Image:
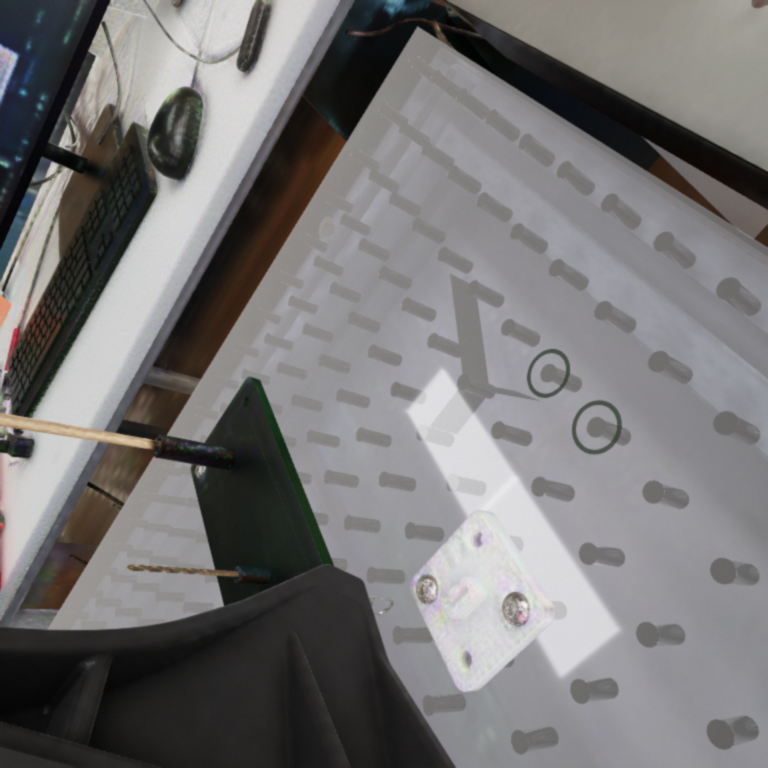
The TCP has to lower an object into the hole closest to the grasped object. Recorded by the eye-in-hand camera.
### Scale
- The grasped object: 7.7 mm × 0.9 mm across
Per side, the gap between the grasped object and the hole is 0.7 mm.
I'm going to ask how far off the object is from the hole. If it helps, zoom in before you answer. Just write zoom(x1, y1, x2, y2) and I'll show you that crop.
zoom(340, 480, 540, 680)
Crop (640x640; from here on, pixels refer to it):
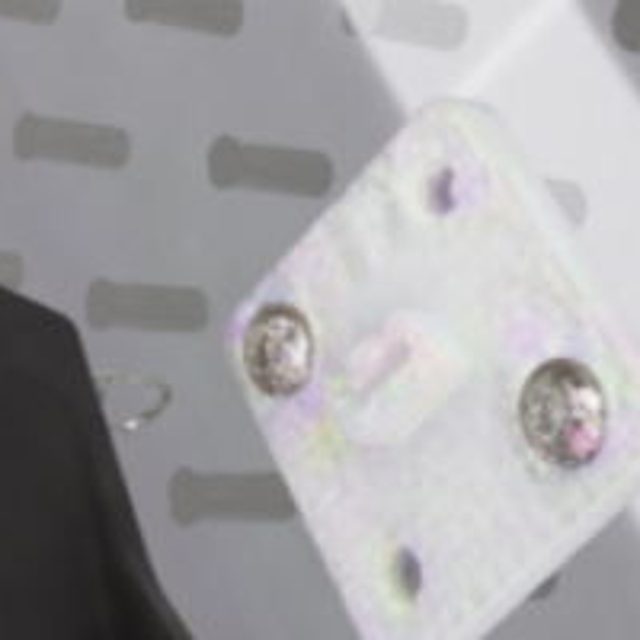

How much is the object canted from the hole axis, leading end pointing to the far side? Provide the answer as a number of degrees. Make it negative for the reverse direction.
5

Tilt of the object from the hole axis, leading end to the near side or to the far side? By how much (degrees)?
5 degrees to the far side

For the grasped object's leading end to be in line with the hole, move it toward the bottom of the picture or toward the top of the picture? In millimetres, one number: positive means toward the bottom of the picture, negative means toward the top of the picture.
-3.2

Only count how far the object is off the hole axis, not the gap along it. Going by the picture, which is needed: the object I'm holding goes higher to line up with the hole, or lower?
higher

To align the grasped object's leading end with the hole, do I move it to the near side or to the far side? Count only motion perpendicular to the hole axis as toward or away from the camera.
Far side

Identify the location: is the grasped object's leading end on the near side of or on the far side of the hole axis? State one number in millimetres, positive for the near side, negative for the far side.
2.2

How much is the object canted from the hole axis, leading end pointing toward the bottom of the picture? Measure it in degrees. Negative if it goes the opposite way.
0

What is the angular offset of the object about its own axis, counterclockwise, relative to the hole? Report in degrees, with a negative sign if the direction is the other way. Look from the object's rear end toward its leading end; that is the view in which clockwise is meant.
0

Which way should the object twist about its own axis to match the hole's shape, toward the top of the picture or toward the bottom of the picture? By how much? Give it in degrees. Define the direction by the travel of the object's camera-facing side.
0 degrees
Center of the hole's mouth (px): (373, 376)
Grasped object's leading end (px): (164, 406)
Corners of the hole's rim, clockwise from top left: (399, 333), (411, 353), (347, 419), (336, 398)
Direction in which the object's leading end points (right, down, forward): [0.68, 0.26, 0.68]
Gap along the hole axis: 28.5 mm
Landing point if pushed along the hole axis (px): (391, 414)
